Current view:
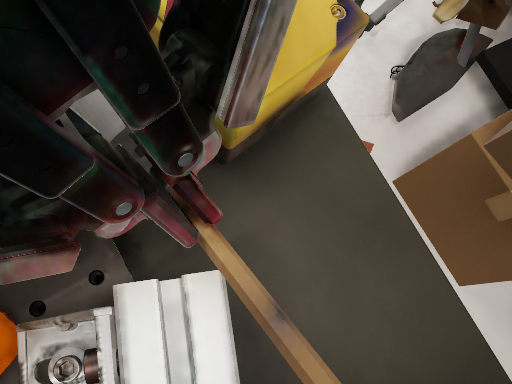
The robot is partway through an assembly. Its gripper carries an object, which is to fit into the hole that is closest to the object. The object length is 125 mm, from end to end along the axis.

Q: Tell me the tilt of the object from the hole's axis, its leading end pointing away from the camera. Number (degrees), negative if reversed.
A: 16
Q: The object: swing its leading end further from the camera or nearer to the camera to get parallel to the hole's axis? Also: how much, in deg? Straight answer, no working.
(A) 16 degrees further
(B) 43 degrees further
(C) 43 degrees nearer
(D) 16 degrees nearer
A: D
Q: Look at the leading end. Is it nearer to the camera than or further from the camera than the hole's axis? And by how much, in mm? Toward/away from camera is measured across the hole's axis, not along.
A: further, 8.6 mm
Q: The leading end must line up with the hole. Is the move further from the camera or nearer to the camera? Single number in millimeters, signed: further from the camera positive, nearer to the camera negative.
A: -8.6
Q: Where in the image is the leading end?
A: (156, 169)
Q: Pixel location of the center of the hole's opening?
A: (142, 150)
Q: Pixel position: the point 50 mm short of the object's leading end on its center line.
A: (228, 262)
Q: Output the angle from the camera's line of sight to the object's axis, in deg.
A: 44 degrees
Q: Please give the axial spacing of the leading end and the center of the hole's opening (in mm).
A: 4.7 mm
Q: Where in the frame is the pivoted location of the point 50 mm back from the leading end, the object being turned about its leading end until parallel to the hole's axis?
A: (238, 276)
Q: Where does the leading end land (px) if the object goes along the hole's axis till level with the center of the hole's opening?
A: (150, 160)
